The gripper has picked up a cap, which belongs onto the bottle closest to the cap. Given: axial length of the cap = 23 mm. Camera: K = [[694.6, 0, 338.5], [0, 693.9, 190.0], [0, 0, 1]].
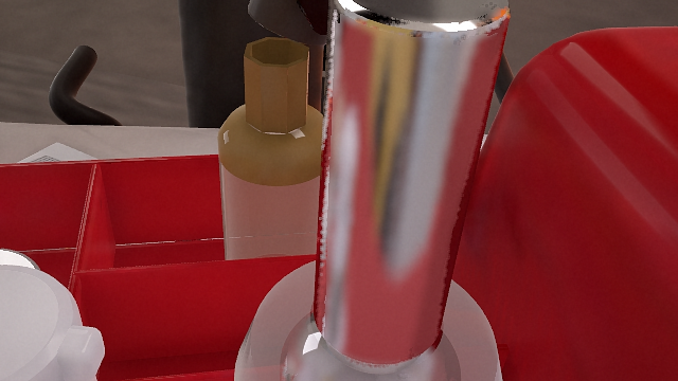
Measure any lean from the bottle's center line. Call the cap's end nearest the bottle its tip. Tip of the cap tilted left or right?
Left

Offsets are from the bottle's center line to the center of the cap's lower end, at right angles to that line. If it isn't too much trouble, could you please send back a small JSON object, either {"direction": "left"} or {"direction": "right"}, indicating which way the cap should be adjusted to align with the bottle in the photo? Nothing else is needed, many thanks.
{"direction": "left"}

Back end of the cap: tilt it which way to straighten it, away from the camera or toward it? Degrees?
Toward the camera, 9°

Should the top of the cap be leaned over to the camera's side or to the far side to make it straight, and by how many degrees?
To the camera's side, 9 degrees.

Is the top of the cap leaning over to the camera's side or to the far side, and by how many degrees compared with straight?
To the far side, 9 degrees.
